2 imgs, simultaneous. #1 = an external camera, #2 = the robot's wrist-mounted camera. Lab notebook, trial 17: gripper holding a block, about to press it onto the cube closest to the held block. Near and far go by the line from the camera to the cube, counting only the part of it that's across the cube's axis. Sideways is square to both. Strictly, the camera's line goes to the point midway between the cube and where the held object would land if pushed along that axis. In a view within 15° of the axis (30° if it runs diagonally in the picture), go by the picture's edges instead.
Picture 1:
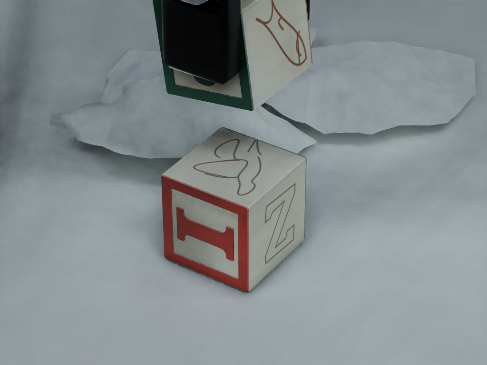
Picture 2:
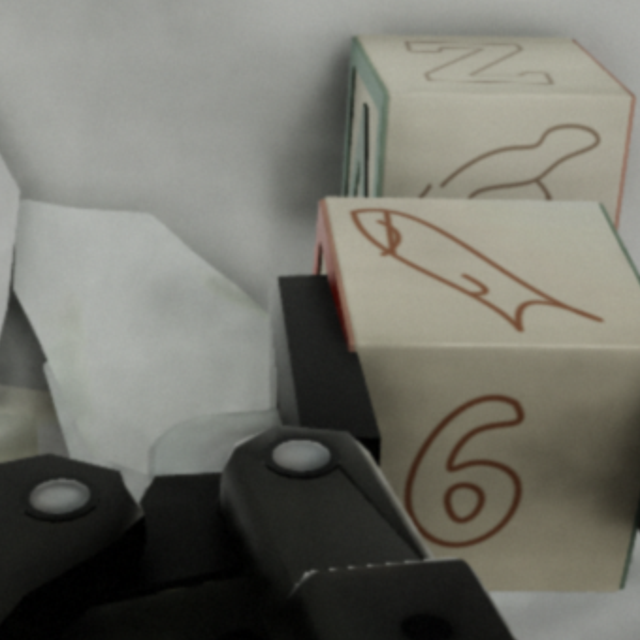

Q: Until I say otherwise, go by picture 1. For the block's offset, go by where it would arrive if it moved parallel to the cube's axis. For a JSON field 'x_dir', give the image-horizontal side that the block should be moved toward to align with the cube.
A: left

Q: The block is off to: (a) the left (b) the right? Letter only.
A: b

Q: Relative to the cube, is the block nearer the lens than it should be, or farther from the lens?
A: Farther

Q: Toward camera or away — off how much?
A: 11.2 mm away from the camera.

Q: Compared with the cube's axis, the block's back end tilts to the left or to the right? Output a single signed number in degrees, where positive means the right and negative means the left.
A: -6

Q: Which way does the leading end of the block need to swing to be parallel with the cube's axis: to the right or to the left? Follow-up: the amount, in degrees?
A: 6° left

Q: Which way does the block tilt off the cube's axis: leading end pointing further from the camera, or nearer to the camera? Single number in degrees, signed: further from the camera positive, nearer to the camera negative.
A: -5

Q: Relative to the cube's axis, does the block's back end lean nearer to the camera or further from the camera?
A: Further
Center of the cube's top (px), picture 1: (234, 165)
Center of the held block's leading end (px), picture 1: (240, 79)
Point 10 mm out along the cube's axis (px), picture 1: (234, 135)
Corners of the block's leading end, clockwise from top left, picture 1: (166, 94), (228, 49), (313, 65), (253, 112)
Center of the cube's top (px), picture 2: (499, 211)
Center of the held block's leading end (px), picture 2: (445, 315)
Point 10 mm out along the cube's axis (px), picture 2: (517, 239)
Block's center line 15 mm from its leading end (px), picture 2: (468, 390)
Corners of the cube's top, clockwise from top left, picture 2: (383, 91), (638, 94), (606, 323), (366, 321)
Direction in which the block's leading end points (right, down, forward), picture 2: [-0.03, -0.53, 0.85]
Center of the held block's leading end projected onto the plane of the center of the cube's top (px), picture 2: (412, 246)
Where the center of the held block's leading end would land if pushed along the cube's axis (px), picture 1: (240, 143)
